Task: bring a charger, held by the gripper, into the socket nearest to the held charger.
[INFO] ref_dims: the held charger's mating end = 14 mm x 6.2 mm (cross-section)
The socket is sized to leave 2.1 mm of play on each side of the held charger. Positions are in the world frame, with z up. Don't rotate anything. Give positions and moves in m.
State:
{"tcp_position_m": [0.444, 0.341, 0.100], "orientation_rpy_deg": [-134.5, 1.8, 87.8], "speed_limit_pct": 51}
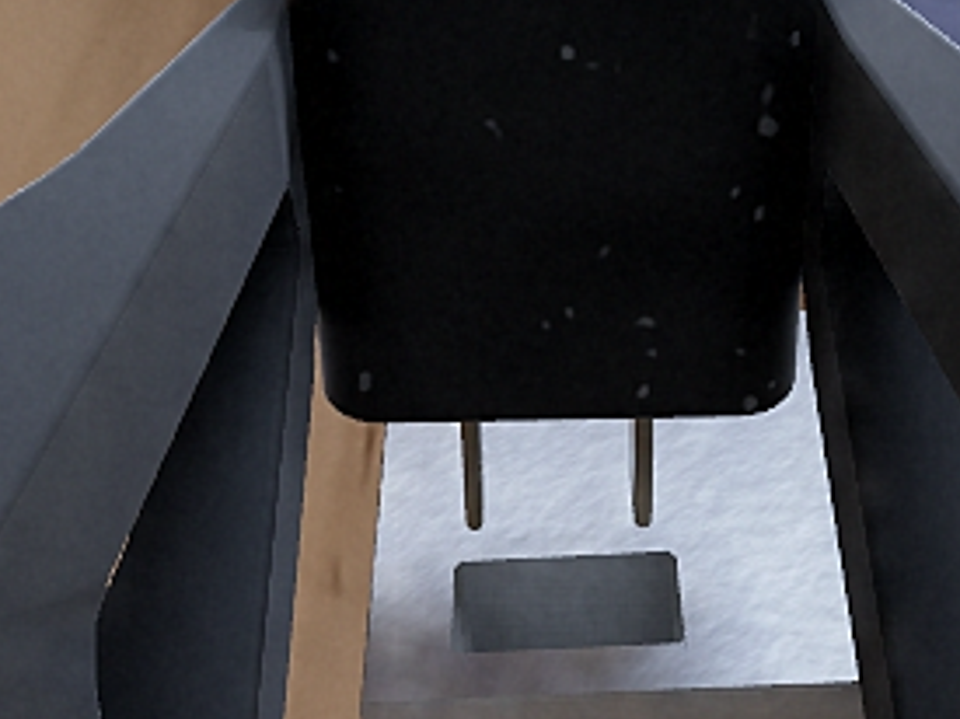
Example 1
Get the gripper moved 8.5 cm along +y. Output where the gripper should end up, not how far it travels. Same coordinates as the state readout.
[0.444, 0.426, 0.100]
